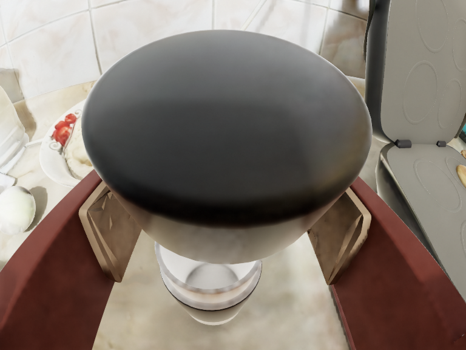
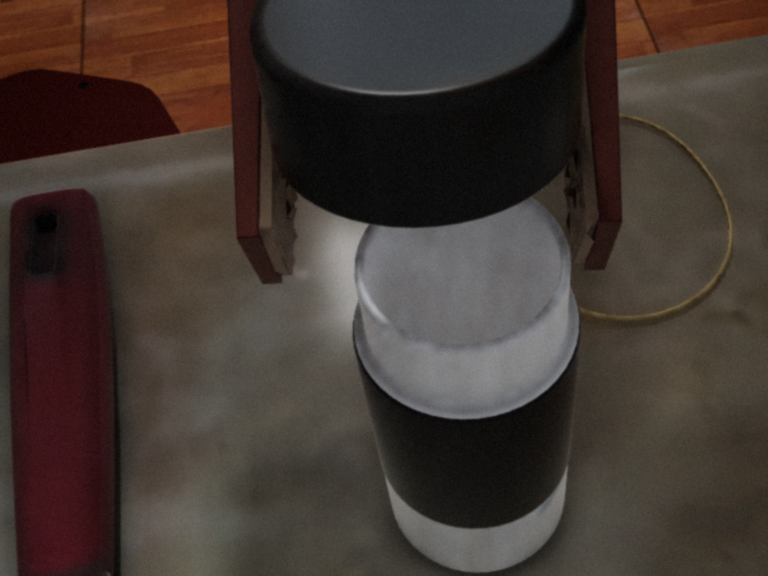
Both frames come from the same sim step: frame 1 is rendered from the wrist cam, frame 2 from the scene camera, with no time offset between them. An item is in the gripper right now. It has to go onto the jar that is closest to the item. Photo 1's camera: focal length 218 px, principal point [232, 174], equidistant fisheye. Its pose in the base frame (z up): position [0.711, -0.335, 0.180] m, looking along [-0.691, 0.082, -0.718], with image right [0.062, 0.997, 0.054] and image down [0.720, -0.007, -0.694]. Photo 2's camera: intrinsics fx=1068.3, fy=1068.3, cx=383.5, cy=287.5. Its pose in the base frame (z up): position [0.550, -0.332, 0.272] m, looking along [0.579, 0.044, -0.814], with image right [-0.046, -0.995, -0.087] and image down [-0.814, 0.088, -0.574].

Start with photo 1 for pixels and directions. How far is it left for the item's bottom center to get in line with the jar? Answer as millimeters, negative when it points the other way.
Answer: 5.1

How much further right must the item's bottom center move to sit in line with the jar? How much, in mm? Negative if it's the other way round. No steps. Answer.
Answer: -5.1

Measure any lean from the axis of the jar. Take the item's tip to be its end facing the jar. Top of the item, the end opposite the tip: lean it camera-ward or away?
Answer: Away

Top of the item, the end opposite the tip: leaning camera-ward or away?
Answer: Camera-ward

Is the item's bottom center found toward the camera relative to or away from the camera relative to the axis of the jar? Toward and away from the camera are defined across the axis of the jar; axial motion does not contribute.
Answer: Away

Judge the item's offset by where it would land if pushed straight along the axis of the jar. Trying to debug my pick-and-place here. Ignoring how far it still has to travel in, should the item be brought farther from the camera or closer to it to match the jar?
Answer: Closer
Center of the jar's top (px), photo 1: [208, 238]
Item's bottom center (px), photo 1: [225, 157]
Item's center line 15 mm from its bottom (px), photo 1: [227, 107]
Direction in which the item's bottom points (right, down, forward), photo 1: [-0.06, 0.56, 0.83]
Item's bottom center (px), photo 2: [424, 126]
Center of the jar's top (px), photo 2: [461, 258]
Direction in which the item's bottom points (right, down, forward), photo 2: [0.09, 0.71, 0.70]
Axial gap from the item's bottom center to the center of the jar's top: 38.7 mm
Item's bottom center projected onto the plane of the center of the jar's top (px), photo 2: [436, 267]
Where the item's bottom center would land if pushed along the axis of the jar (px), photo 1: [222, 235]

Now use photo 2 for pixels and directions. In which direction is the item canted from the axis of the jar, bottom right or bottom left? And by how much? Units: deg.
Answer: 0°

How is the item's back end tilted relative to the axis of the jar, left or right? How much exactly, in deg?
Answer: 0°
